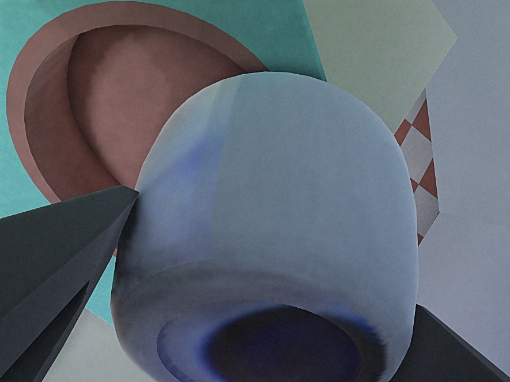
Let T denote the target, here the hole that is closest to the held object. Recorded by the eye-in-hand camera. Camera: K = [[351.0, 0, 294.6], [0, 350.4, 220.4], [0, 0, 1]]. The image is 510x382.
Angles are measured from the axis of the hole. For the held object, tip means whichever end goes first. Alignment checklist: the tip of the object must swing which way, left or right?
left
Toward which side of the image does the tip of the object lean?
Right
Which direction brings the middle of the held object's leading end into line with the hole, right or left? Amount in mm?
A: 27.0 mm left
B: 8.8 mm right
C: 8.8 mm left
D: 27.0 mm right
A
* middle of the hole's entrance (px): (166, 178)
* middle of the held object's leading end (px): (273, 213)
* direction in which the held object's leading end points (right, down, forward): [0.05, -0.67, 0.75]
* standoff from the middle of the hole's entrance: 10.3 mm
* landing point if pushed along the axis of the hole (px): (272, 187)
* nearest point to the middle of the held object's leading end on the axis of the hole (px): (158, 205)
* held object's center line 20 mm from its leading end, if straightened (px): (276, 280)
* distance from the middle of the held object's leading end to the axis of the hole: 27.1 mm
